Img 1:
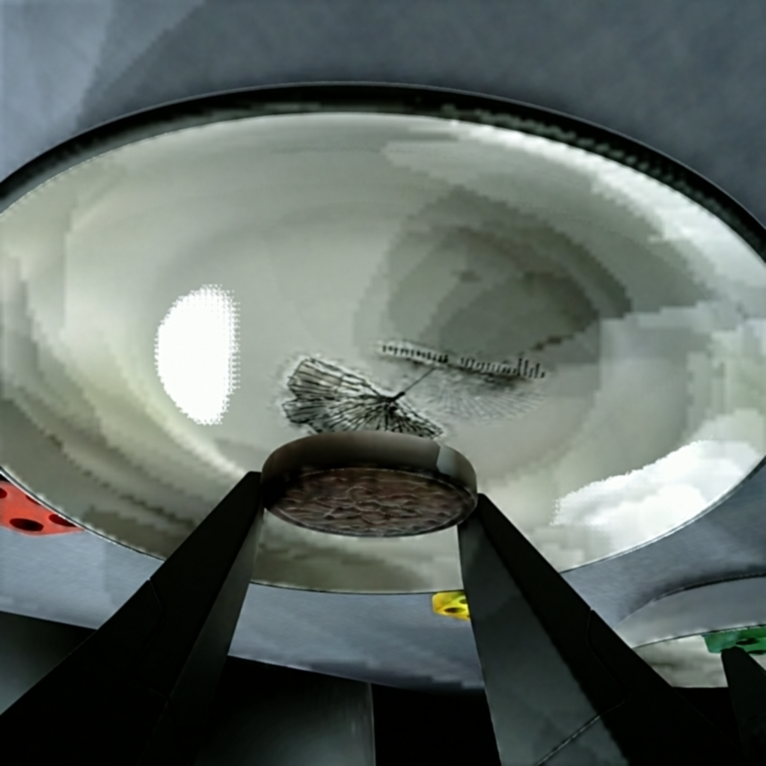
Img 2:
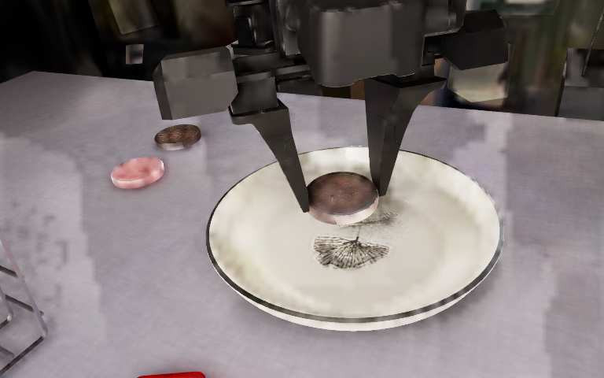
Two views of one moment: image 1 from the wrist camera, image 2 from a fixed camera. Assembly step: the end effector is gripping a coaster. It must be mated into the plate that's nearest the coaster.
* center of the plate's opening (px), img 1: [372, 483]
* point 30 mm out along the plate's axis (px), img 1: [369, 616]
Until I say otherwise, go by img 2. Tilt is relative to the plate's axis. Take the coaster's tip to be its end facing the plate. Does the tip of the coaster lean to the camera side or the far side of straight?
It leans to the far side, by 5.3°.
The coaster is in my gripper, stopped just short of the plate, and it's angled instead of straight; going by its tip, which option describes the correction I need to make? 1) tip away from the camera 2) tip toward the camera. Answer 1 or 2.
2
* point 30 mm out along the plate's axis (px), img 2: [346, 170]
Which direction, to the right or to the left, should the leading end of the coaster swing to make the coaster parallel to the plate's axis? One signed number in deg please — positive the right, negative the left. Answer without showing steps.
1.4
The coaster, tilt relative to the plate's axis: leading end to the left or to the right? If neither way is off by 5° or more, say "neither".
neither
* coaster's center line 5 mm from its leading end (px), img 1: [368, 496]
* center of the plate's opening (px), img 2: [348, 212]
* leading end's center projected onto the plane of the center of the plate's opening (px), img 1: [369, 463]
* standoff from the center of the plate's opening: 2.9 mm
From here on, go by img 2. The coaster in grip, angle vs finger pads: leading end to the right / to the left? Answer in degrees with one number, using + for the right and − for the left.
0.0
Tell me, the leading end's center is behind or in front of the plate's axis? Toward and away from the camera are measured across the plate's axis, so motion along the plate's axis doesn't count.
behind
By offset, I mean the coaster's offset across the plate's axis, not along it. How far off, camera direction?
8.4 mm too far from the camera.
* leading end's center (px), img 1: [369, 475]
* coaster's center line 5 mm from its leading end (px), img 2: [340, 195]
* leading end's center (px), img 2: [340, 201]
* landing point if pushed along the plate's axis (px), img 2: [340, 205]
